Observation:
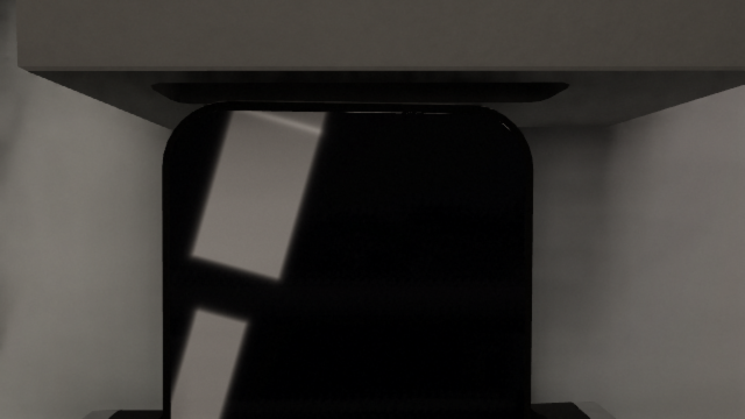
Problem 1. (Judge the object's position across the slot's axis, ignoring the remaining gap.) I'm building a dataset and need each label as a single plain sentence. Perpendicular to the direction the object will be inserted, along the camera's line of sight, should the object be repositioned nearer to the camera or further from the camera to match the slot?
It should be repositioned nearer to the camera.

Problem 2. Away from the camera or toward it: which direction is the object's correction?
Toward the camera.

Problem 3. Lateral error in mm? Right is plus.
-2.5 mm
